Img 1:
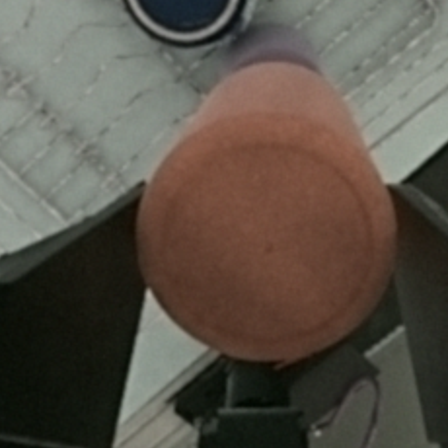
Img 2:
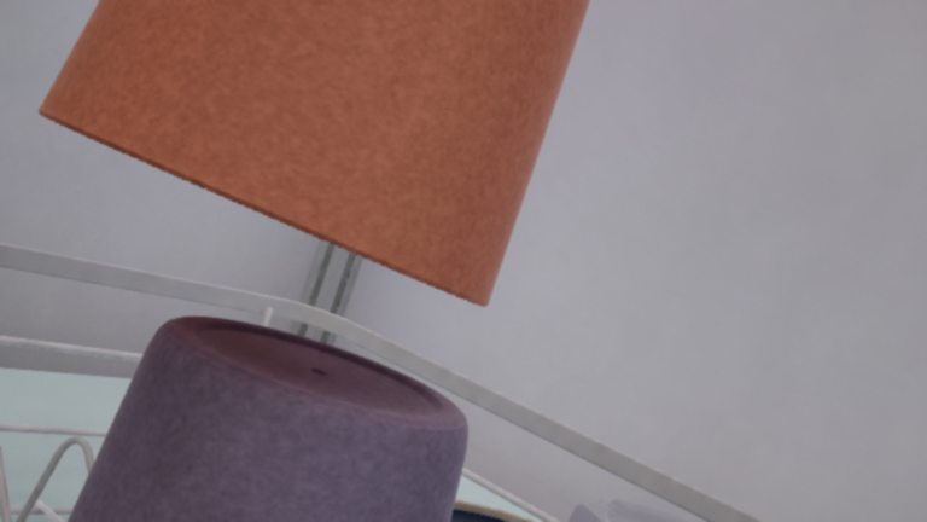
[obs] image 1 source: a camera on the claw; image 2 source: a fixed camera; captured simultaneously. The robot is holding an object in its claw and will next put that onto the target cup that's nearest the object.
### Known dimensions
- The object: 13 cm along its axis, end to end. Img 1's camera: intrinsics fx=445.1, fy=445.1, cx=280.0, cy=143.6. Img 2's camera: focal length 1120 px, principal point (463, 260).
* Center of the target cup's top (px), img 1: (277, 104)
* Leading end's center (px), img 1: (275, 145)
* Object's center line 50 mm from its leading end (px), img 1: (273, 168)
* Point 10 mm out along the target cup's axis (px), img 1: (277, 107)
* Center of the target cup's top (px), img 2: (320, 366)
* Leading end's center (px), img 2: (270, 214)
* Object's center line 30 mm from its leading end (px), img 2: (335, 65)
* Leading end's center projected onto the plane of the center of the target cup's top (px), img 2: (229, 336)
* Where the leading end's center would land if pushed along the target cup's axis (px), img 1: (273, 134)
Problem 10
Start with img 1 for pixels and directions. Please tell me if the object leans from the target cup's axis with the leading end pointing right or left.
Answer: Right
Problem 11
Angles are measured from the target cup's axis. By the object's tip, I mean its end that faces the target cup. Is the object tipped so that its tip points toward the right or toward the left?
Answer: Its tip points toward the right.
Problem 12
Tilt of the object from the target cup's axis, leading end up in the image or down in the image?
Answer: Down
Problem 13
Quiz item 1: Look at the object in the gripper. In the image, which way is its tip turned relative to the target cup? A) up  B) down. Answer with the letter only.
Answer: B
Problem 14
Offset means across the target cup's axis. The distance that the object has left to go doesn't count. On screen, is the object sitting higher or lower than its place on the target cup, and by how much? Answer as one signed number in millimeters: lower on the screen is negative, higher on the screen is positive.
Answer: -17.6 mm
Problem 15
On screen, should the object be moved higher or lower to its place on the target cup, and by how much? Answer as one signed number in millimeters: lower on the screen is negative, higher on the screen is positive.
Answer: +17.6 mm
